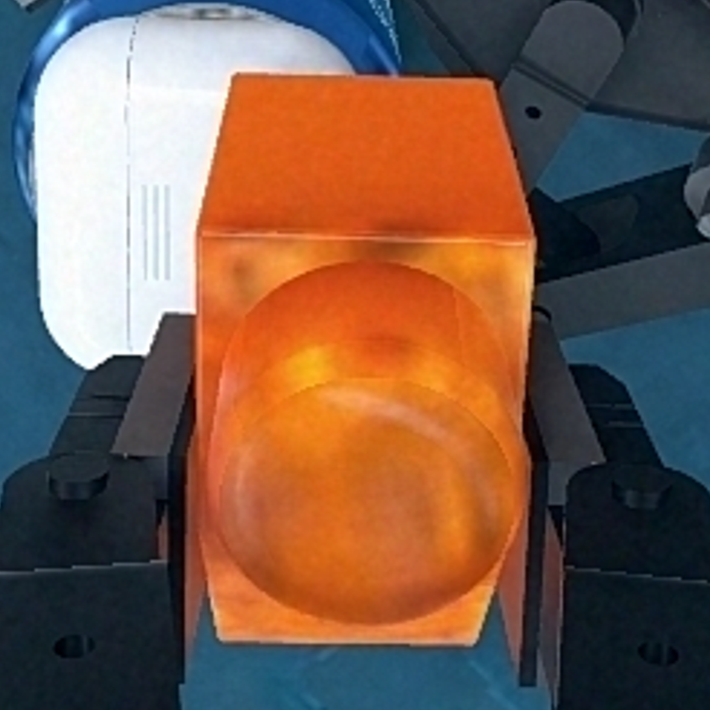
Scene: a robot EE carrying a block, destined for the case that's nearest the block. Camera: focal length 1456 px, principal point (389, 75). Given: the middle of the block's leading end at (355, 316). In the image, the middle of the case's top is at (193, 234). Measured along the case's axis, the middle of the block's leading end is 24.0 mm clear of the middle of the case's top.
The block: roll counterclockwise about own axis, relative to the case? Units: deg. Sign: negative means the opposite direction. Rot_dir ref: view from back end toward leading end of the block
0

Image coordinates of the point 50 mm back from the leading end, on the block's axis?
(355, 599)

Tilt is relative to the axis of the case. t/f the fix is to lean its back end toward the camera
true

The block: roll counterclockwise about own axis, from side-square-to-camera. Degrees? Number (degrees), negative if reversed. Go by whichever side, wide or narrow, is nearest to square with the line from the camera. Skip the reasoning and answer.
-2

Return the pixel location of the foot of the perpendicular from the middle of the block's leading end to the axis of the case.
(172, 317)

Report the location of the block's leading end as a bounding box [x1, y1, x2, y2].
[231, 70, 494, 534]

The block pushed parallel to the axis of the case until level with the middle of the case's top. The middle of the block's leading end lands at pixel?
(355, 234)

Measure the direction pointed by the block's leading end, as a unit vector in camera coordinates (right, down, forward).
[-0.02, -0.33, 0.94]

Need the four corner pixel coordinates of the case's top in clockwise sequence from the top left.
(62, 85), (324, 94), (315, 374), (69, 368)

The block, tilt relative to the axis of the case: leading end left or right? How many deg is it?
0°
